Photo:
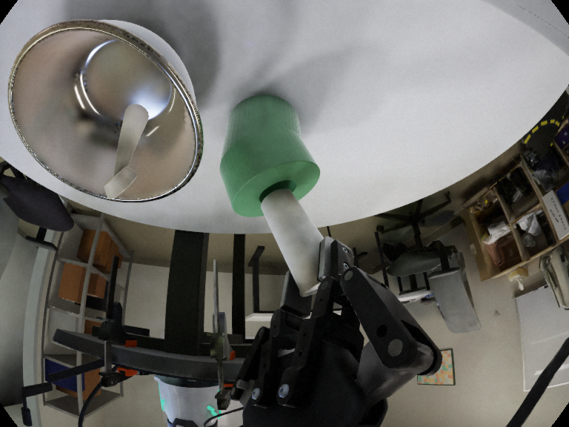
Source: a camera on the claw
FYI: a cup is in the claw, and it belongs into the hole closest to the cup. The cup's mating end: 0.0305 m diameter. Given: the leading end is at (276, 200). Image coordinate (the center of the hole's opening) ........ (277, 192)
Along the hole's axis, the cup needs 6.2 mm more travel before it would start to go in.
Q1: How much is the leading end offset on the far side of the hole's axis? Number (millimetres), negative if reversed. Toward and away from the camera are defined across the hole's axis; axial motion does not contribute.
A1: -0.7
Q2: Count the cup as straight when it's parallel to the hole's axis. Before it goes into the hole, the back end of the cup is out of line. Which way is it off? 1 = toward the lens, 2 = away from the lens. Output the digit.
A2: 1
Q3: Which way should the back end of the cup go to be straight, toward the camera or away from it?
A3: Away from the camera, by 8°.
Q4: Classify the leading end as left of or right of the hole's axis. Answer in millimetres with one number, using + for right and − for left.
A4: -3.8
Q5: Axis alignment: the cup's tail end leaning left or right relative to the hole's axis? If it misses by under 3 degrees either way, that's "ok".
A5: right
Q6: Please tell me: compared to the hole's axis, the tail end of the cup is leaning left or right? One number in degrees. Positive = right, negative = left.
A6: 4
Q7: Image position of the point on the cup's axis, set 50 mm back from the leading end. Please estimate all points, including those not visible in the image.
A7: (305, 251)
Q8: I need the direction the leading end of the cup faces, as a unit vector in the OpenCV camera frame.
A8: [-0.44, -0.77, 0.47]
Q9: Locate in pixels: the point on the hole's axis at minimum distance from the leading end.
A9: (280, 198)
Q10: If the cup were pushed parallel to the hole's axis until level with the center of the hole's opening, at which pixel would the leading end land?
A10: (273, 194)
